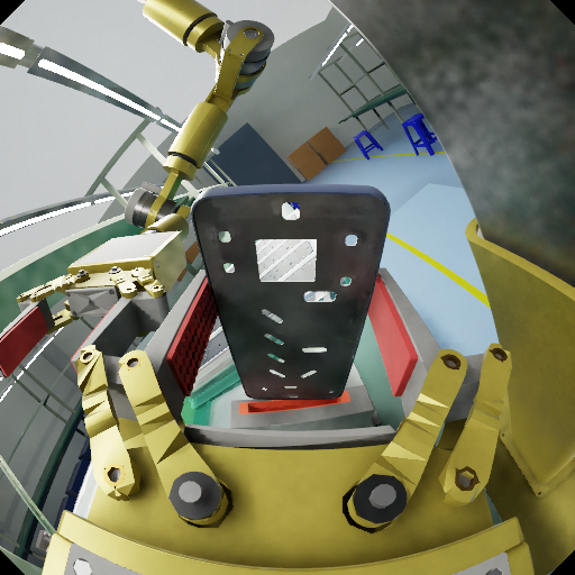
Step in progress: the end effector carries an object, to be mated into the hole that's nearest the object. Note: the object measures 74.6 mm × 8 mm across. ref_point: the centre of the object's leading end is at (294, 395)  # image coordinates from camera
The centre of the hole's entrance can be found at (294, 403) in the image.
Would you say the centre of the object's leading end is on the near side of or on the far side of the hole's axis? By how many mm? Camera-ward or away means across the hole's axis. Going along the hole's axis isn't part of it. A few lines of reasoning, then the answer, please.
Leading end at (294, 395), hole at (294, 403)
Gap along the axis ≈ 8.8 mm
Pushed straight in, it lands at (294, 401)
Its miss has a component of 2.1 px to the far side
Scale that way ≈ 1.01 px/mm
Offset = 2.1 / 1.01 = 2.1 mm
Answer: far side, 2.1 mm

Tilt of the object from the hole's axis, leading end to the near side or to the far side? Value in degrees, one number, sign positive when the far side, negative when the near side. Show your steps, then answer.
Leading end at (294, 395)
50 mm back along its center line: (293, 363)
If it were straight, that would be at (291, 353)
The difference has a component of 9.6 px to the near side
At about 1.13 px/mm, that's 9.6 / 1.13 = 8.5 mm
Its tail end leans asin(8.5 / 50) = 10° that way, so its leading end points to the far side
Answer: 10

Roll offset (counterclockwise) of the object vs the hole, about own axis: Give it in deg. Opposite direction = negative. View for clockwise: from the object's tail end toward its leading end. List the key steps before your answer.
Across its leading end, its midline runs from (252, 394) to (336, 394)
Matched to the hole, that would run from (252, 399) to (335, 390)
So it's rolled about 7° clockwise
Answer: -7

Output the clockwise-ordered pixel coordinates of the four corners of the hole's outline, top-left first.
(247, 403), (339, 392), (341, 401), (247, 412)

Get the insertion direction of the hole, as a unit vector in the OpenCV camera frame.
[0.05, 0.84, 0.54]

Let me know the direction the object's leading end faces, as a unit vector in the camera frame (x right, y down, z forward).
[0.03, 0.74, 0.67]
